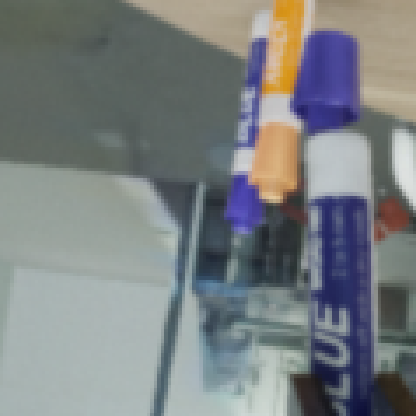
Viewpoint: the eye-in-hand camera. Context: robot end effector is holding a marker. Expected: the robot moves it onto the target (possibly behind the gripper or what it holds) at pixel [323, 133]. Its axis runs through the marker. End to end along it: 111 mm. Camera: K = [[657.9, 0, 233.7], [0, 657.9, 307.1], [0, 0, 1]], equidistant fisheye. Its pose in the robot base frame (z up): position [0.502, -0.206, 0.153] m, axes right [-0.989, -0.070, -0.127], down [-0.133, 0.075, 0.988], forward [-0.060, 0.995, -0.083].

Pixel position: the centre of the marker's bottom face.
[337, 142]

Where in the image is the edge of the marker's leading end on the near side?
[338, 130]

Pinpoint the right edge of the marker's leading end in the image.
[368, 142]

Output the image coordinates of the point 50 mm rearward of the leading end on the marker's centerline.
[342, 326]

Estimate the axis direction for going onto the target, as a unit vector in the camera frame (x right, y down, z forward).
[0.13, -0.99, 0.08]

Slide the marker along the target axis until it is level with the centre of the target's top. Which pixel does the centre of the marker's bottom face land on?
[337, 135]

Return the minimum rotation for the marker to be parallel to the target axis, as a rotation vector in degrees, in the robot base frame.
[-3, 7, 0]

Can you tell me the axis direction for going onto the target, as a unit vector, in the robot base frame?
[0.00, 0.00, -1.00]

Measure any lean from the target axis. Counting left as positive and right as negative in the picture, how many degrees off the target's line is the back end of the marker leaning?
-7.4°

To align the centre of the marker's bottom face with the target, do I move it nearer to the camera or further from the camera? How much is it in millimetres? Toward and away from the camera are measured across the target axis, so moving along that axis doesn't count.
Can't tell exactly from this view: somewhere between 7 mm nearer and 5 mm further. I'd look again from closer, or from another side.

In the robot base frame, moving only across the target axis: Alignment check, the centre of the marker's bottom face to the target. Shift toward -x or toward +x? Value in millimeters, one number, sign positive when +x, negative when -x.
4
